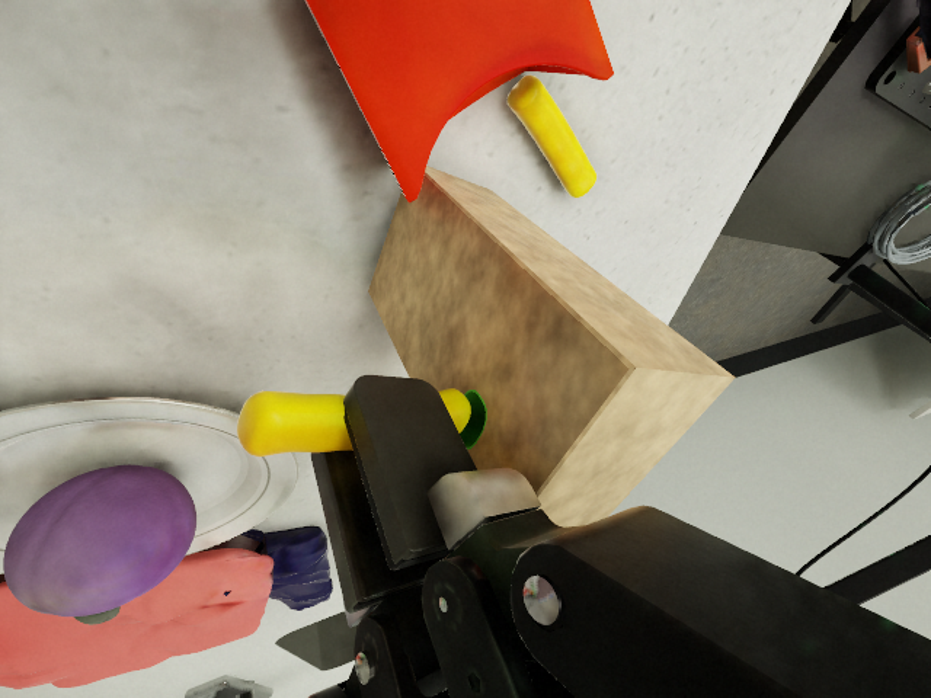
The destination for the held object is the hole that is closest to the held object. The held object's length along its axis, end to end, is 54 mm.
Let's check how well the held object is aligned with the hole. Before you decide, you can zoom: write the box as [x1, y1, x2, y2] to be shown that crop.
[270, 270, 540, 540]
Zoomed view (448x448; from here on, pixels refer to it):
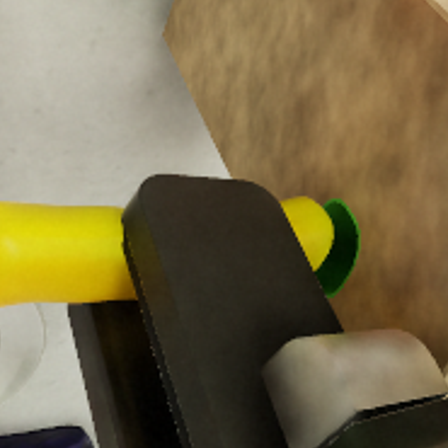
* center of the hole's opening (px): (330, 248)
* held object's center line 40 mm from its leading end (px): (80, 252)
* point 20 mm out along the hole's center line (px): (216, 250)
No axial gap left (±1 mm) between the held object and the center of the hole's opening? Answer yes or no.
yes
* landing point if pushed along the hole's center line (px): (318, 237)
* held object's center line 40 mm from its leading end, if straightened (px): (59, 238)
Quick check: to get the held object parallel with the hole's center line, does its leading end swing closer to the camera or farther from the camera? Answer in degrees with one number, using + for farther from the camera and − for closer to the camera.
-11.0
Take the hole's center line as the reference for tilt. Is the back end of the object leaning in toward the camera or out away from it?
toward
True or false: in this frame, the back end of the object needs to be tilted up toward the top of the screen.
True
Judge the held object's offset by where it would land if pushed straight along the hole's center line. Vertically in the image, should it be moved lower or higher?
Lower
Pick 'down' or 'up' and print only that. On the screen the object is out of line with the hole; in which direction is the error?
up
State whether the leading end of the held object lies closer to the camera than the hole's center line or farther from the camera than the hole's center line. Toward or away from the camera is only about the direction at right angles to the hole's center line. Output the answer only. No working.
farther
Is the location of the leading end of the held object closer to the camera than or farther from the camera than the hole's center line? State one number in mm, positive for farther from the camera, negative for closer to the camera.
4
